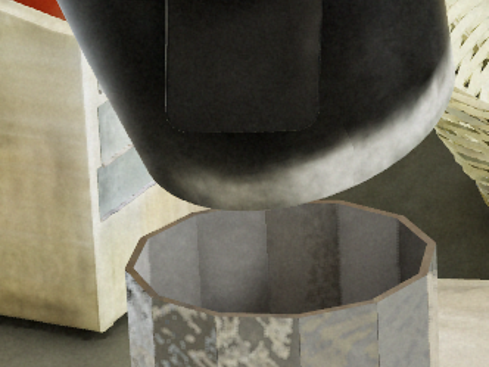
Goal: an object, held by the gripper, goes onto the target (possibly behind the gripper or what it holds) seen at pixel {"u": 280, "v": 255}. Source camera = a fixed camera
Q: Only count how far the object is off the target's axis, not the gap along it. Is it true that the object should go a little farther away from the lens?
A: Yes

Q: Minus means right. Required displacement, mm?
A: 3.7 mm

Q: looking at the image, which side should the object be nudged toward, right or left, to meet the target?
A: left

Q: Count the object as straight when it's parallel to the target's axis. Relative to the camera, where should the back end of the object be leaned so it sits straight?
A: Away from the camera

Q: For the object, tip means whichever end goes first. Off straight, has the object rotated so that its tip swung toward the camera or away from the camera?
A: Away from the camera

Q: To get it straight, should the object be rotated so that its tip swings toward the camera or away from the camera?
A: Toward the camera

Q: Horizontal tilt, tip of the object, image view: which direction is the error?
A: Right
